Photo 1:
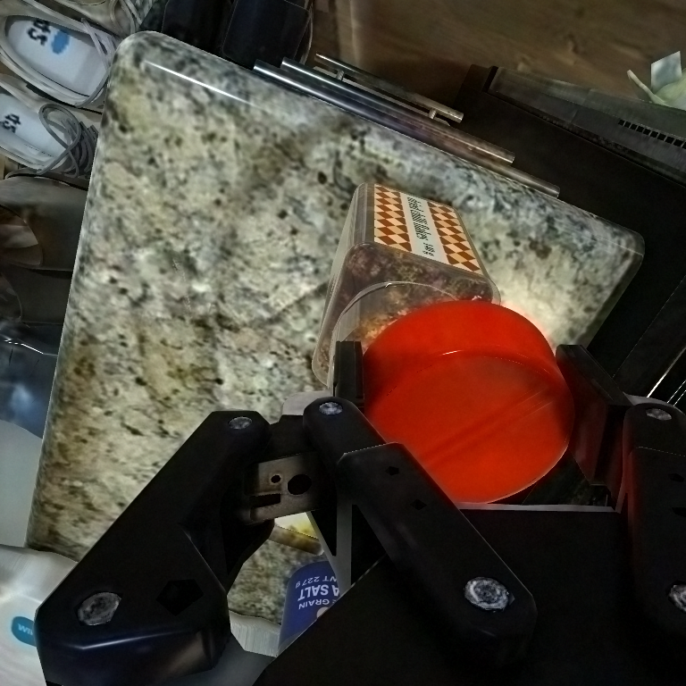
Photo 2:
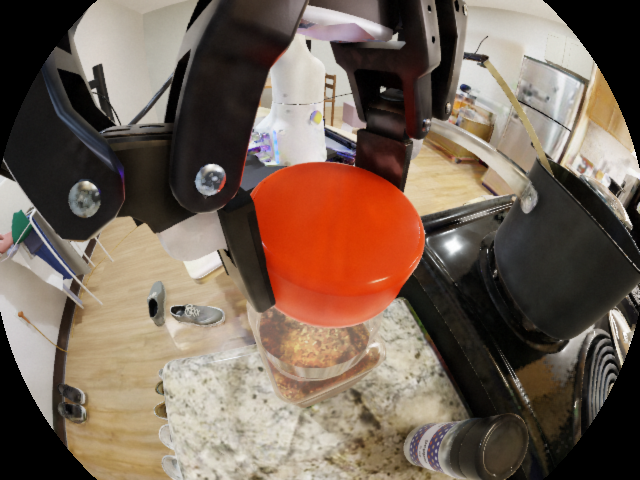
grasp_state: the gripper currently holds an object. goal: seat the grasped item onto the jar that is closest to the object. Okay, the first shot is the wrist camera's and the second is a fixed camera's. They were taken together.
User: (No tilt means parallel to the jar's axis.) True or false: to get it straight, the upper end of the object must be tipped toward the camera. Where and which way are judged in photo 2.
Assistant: False

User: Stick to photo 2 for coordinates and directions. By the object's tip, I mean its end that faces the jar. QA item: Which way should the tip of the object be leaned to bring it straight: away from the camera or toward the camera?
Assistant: The tip should be leaned 3° toward the camera.

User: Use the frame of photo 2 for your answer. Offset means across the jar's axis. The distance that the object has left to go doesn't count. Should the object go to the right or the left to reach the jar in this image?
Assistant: The left

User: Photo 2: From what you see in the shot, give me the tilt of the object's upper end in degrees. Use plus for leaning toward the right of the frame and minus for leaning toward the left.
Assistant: 5°

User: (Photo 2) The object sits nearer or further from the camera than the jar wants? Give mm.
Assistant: Further, 13.5 mm.

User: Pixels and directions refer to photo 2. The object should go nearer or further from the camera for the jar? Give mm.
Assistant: Nearer, 13.5 mm.
